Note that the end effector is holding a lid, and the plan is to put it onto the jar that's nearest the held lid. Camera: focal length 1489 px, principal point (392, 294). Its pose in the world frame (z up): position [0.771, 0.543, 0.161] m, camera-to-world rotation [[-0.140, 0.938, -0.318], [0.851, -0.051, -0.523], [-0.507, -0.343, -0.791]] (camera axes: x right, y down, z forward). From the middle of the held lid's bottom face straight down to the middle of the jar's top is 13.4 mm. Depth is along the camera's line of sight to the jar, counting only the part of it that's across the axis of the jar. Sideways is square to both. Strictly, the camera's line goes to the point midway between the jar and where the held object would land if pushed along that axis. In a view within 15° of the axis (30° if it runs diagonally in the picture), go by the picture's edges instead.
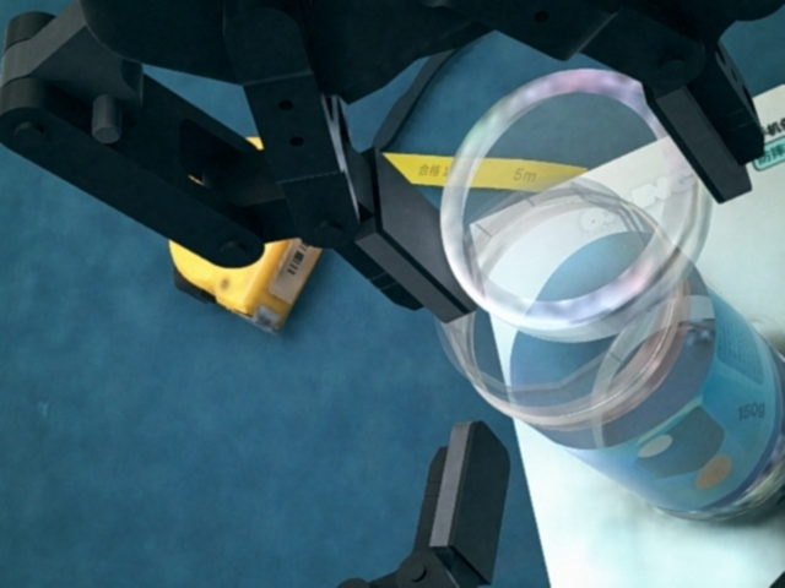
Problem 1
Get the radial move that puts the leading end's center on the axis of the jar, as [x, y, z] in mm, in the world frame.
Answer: [9.7, -15.3, 0.0]

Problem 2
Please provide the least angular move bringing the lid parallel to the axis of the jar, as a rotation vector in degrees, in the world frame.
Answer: [2, -5, 0]

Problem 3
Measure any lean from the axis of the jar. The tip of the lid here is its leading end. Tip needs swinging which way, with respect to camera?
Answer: Toward the camera.

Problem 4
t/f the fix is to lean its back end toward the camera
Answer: false

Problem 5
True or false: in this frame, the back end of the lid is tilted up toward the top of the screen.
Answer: False

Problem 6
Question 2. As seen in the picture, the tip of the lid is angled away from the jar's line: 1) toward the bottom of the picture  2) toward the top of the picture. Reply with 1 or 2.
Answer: 2

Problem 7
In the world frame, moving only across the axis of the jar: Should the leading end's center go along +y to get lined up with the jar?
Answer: no

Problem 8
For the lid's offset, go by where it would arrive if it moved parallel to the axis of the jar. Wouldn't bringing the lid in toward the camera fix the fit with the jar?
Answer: No

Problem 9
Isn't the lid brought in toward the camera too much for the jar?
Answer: Yes

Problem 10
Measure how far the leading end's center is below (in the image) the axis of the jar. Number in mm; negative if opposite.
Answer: -17

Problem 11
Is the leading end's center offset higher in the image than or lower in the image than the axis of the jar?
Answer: higher

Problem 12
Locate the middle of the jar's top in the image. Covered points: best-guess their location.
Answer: (538, 282)

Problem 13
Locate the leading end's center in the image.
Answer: (582, 212)

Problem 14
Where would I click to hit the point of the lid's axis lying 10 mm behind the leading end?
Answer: (563, 197)

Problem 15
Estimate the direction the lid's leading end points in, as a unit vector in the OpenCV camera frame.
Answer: [0.48, 0.26, 0.84]

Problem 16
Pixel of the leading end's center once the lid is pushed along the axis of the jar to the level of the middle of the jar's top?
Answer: (607, 236)

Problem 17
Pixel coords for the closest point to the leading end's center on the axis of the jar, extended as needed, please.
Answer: (510, 260)
